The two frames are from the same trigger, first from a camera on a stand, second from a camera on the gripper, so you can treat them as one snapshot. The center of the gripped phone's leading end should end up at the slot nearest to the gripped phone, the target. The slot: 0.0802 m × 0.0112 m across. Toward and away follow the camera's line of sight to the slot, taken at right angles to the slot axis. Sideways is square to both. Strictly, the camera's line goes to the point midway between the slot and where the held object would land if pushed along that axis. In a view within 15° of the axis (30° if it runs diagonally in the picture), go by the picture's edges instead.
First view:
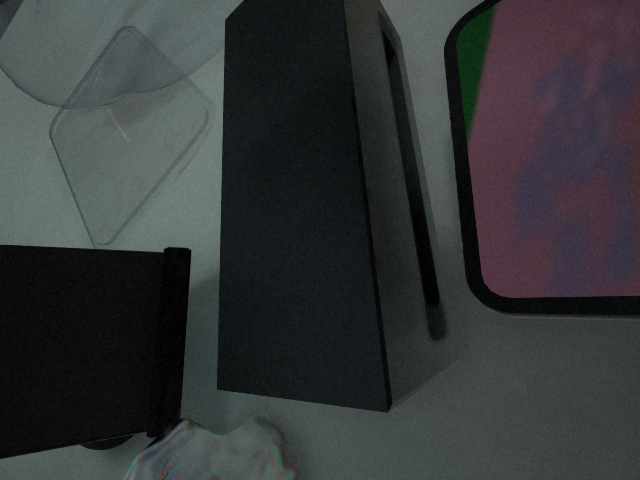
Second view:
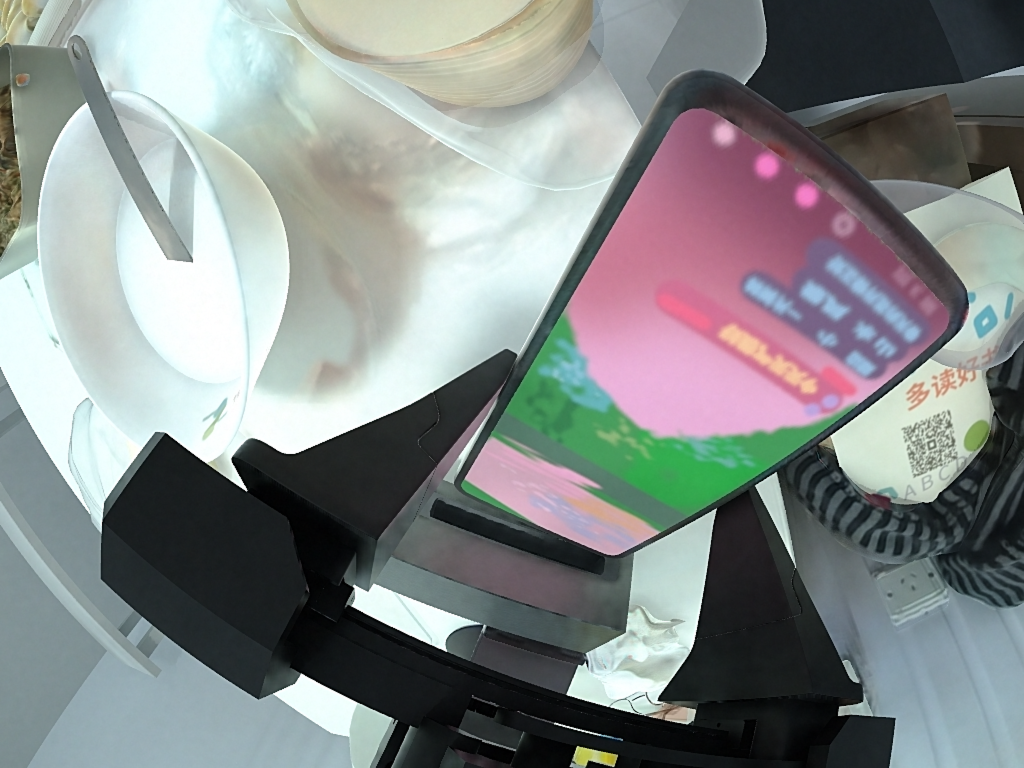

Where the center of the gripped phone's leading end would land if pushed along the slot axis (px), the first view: (417, 174)
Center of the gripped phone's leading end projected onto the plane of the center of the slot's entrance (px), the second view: (530, 530)
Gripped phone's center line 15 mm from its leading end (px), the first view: (526, 137)
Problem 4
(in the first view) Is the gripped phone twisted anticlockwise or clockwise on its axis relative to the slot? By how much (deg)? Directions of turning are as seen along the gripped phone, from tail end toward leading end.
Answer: 3° clockwise
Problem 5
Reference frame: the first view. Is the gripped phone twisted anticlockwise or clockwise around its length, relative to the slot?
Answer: Clockwise
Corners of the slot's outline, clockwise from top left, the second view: (436, 495), (605, 554), (602, 576), (428, 515)
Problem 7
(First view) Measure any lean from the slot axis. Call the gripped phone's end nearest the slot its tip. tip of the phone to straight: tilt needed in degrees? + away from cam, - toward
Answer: -9°
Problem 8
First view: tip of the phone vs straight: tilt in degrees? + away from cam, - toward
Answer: +9°
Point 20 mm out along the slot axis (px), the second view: (535, 516)
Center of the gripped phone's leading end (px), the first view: (457, 160)
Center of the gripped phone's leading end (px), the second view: (538, 519)
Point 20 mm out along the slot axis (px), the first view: (492, 123)
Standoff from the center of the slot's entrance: 10.7 mm
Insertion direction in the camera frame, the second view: [-0.28, 0.69, 0.67]
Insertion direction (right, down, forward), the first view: [-0.80, 0.21, 0.57]
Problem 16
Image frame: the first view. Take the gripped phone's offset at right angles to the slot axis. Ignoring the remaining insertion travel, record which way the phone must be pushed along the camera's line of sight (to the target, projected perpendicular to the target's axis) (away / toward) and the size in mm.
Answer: Toward, 3.2 mm
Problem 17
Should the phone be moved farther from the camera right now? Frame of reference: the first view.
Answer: No
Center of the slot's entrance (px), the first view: (408, 156)
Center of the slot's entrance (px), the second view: (520, 537)
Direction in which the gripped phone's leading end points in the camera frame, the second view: [-0.32, 0.56, 0.77]
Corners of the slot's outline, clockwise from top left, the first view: (381, 27), (396, 52), (440, 307), (426, 307)
